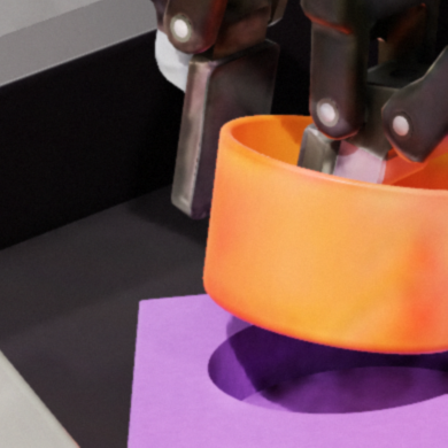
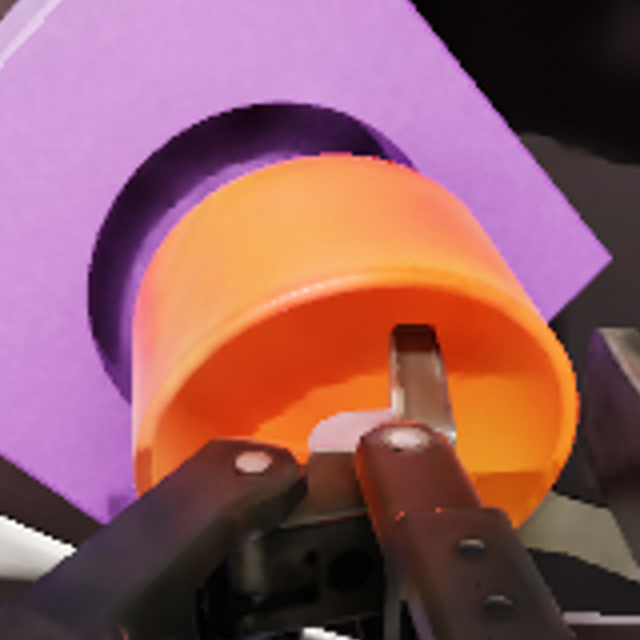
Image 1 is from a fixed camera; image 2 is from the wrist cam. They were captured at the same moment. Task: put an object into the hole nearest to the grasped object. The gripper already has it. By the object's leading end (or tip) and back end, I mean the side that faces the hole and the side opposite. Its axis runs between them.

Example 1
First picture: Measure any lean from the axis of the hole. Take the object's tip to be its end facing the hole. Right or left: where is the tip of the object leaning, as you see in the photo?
left
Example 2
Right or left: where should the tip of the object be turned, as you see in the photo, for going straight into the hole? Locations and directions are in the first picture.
right
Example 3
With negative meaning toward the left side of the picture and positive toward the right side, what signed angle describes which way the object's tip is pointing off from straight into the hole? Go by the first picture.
-15°
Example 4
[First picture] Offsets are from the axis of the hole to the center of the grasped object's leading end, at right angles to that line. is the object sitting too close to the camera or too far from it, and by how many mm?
too far from the camera, 4.2 mm
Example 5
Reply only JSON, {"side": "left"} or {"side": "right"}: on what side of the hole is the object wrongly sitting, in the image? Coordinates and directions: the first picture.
{"side": "left"}
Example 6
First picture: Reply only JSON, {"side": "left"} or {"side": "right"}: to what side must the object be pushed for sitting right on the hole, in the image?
{"side": "right"}
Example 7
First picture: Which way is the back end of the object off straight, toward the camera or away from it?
Away from the camera, by 6°.
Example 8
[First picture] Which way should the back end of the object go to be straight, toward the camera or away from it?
Toward the camera, by 6°.
